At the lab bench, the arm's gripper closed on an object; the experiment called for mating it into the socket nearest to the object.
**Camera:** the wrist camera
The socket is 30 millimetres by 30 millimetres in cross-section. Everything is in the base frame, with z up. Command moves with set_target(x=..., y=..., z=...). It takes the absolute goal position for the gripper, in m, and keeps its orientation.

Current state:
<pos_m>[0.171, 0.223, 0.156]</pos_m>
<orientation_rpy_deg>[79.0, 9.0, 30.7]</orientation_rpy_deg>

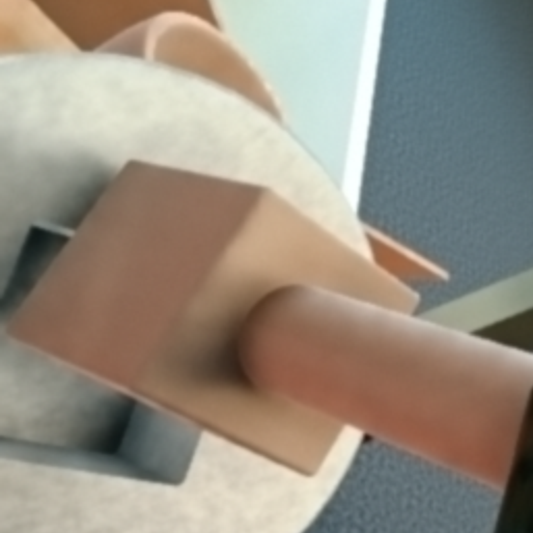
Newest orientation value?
[79.0, 9.0, 30.7]
